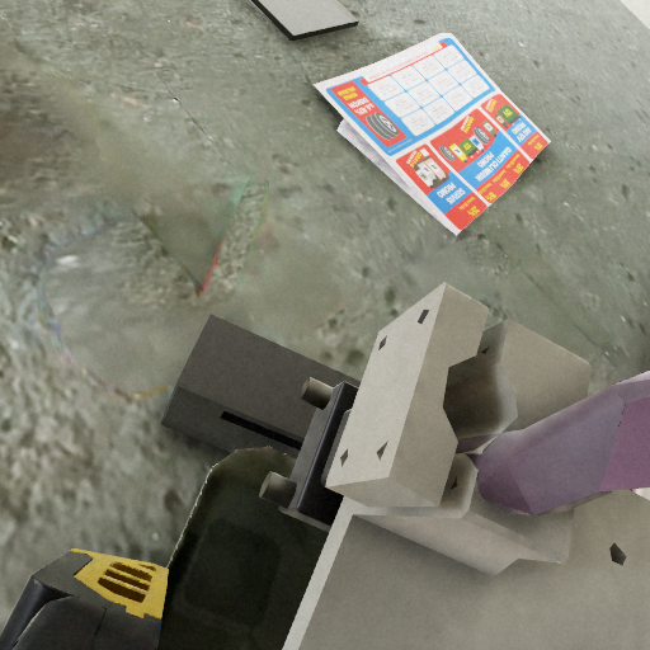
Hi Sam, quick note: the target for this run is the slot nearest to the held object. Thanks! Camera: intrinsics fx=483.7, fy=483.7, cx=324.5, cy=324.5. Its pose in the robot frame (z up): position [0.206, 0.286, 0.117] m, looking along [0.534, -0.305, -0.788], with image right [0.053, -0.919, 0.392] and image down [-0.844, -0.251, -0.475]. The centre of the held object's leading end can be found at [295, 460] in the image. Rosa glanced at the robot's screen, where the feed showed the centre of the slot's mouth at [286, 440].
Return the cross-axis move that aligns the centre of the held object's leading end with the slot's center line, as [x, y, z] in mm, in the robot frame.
[1.1, 5.1, -1.1]
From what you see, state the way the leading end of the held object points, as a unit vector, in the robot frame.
[0.98, -0.22, 0.02]
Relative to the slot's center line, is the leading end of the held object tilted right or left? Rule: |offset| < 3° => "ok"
ok
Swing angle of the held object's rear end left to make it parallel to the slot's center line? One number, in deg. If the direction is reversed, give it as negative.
-1
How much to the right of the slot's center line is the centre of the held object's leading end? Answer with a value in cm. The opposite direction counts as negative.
0.54
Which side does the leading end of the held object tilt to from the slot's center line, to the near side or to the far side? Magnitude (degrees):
near side, 1°
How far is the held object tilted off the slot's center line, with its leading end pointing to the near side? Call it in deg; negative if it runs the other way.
1
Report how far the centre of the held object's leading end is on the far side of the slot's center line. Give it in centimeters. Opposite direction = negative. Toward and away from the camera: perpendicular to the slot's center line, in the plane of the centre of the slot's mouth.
0.02
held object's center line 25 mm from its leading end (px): [274, 526]
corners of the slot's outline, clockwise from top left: [224, 410], [352, 463], [343, 468], [219, 417]
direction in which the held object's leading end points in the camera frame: [0.26, -0.78, 0.57]
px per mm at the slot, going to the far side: 1.0
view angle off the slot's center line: 68°
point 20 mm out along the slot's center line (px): [271, 491]
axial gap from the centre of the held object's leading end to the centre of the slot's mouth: 0.62 cm
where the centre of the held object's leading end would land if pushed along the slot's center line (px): [299, 445]
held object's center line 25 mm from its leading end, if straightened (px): [276, 526]
